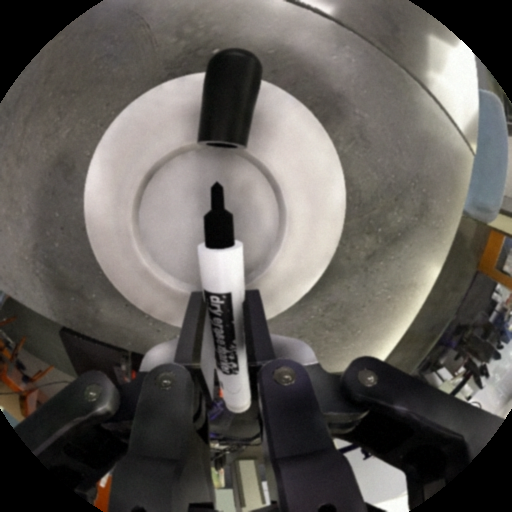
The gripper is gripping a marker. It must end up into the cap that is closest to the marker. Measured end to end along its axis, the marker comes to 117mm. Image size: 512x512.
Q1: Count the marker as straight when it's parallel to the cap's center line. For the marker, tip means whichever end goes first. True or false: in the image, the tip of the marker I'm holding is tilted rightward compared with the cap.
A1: False
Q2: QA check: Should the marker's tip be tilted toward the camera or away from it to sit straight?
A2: The tip should be tilted 4.1° toward the camera.
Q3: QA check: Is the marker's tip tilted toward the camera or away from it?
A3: The tip is tilted 4.1° away from the camera.
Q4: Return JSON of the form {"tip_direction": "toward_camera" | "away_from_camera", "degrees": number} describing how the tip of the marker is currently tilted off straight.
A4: {"tip_direction": "away_from_camera", "degrees": 4.1}
